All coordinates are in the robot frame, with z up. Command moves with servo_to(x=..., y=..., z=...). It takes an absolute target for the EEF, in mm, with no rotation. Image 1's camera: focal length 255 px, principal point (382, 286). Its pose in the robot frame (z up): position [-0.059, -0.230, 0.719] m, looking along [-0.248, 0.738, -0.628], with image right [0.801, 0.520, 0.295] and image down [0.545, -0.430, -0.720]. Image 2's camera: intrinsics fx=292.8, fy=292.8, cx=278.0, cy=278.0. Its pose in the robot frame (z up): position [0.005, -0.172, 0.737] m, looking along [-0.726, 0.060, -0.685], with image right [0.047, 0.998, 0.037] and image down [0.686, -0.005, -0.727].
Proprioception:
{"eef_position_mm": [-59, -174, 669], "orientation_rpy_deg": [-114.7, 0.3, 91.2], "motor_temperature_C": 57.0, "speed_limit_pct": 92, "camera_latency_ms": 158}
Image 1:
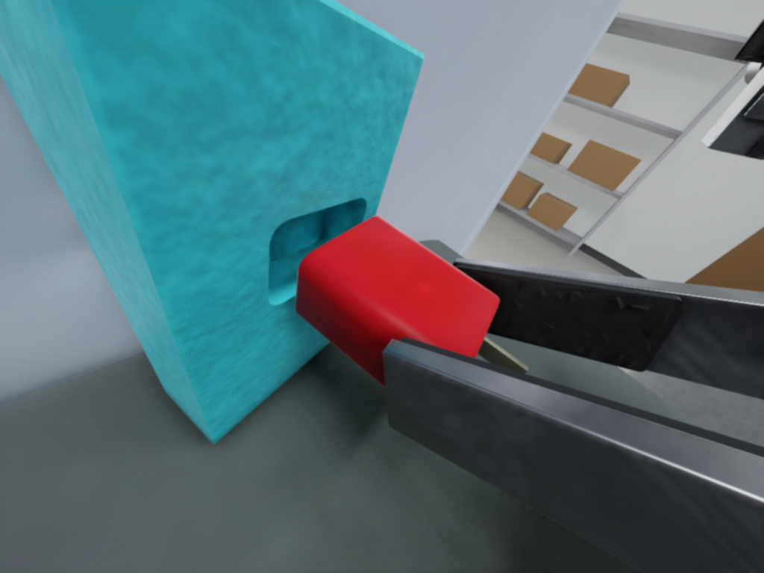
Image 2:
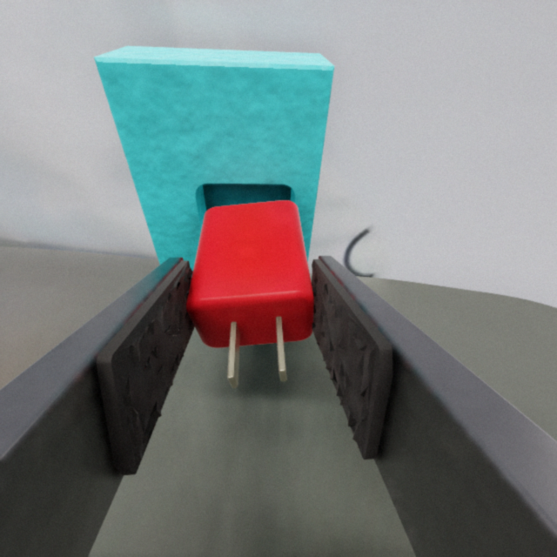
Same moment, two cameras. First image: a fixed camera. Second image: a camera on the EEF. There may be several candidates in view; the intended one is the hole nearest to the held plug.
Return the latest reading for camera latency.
158 ms
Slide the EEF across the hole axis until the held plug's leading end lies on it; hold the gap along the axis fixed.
servo_to(x=-59, y=-177, z=672)
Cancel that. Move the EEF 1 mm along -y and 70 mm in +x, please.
servo_to(x=11, y=-175, z=669)
